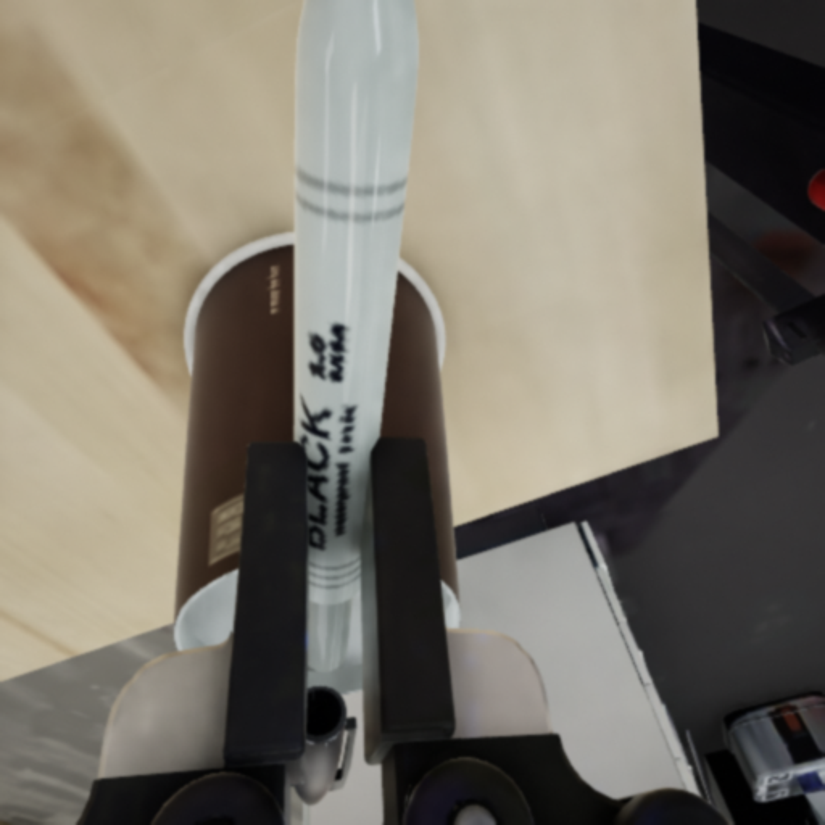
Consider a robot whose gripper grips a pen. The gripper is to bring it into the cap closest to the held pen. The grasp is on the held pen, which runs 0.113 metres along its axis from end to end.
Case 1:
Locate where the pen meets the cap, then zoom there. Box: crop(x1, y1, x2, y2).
crop(220, 540, 480, 800)
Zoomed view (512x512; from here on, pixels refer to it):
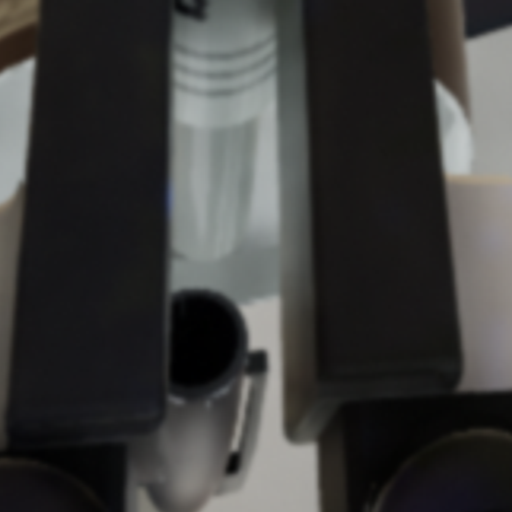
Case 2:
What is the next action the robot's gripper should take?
It's lined up and straight, so slide it straight in.
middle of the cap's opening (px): [194, 340]
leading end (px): [205, 217]
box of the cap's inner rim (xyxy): [149, 295, 238, 387]
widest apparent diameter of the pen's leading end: 89 px
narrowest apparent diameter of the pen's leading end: 82 px
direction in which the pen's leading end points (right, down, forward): [-0.12, 0.75, 0.65]
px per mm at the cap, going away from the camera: 8.8
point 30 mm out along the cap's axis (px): [206, 205]
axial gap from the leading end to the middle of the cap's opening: 27 mm
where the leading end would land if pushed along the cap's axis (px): [194, 339]
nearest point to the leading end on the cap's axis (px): [205, 218]
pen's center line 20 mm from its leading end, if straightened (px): [216, 104]
